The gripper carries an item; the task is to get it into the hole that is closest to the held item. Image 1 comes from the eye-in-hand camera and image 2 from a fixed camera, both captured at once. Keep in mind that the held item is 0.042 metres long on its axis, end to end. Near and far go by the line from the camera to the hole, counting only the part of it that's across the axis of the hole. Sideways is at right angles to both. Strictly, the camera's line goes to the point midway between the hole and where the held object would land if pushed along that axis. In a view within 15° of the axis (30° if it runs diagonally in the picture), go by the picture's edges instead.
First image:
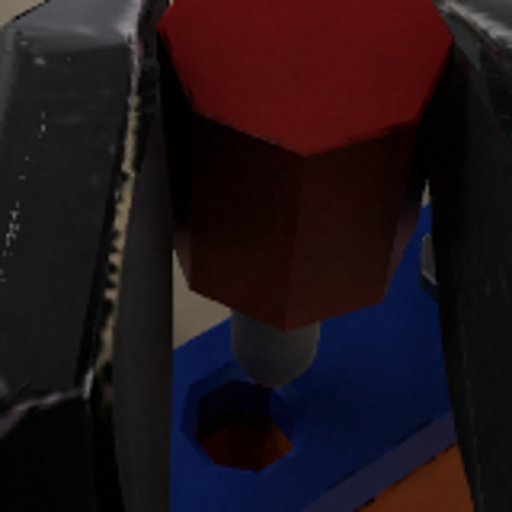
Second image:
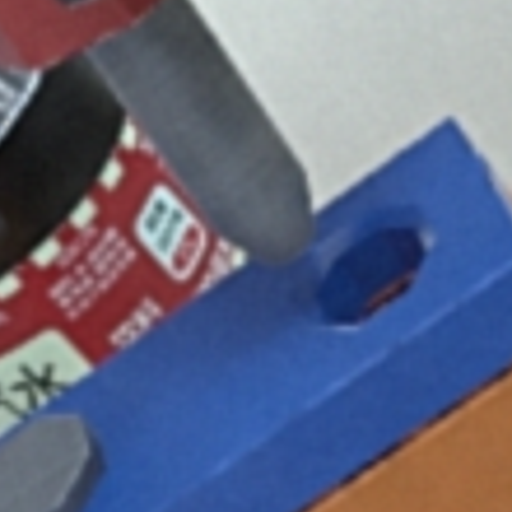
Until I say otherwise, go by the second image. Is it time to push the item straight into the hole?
Not yet. Tilt the item's tail end 5° to the left and 5° toward the viewer, pivoting on its lower end. Shift the item 2.7 mm to the right. Then slide it straight in.
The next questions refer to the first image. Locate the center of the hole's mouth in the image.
[244, 417]
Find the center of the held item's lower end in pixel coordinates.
[270, 365]
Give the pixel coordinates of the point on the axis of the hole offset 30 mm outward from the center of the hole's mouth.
[262, 168]
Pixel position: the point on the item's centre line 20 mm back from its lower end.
[285, 229]
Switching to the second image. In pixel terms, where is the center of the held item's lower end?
[290, 247]
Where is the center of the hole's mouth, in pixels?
[362, 266]
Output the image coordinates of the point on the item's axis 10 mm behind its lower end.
[209, 128]
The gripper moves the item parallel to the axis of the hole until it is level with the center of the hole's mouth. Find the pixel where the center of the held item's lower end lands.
[329, 293]
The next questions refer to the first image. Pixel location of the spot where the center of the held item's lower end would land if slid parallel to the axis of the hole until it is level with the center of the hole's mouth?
[268, 398]
